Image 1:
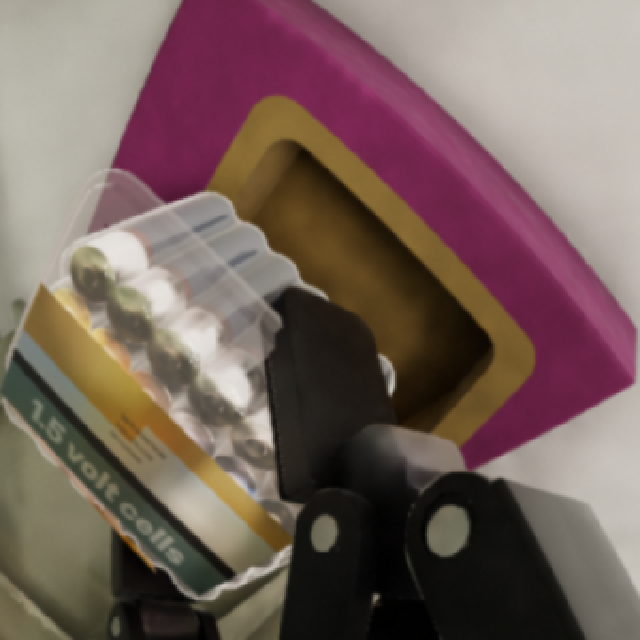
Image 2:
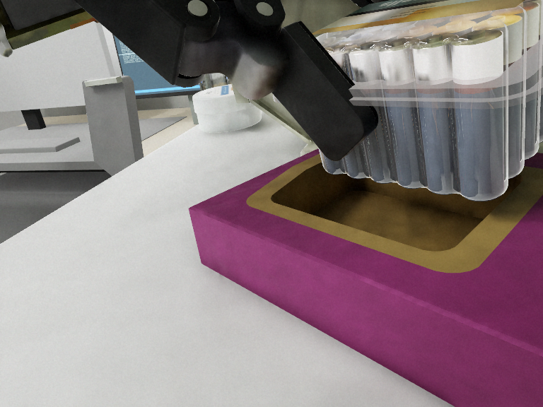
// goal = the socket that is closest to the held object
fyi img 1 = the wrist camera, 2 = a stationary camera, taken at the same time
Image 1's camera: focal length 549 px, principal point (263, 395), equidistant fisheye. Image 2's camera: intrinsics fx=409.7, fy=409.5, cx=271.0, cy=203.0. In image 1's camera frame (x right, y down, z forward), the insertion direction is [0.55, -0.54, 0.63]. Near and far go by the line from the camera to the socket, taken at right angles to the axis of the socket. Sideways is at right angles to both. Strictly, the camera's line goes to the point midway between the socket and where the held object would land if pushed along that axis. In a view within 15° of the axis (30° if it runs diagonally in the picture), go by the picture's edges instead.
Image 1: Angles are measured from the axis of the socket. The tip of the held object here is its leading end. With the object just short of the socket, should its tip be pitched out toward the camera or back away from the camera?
Out toward the camera

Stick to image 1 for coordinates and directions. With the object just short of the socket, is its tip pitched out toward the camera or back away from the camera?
Back away from the camera

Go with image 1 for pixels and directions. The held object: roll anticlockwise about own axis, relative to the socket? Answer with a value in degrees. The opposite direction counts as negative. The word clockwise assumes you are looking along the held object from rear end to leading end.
-1.4

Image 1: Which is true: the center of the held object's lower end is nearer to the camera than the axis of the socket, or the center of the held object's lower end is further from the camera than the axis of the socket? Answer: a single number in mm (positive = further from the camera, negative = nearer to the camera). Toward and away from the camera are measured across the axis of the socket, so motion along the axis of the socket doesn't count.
16

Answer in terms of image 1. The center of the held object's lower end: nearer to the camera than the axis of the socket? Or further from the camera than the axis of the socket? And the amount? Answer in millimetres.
further, 16 mm
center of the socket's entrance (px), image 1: (326, 325)
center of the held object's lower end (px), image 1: (247, 356)
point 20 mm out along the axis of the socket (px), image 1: (279, 369)
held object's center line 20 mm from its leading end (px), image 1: (203, 397)
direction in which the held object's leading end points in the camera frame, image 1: [0.43, -0.48, 0.76]
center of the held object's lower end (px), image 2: (429, 145)
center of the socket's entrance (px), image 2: (384, 185)
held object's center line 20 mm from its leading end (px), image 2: (423, 89)
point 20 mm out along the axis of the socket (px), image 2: (384, 128)
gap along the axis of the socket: 11 mm
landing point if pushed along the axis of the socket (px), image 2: (428, 174)
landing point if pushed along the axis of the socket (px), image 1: (271, 335)

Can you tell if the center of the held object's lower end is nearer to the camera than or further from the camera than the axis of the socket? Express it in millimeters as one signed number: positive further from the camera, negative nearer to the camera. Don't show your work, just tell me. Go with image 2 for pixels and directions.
10
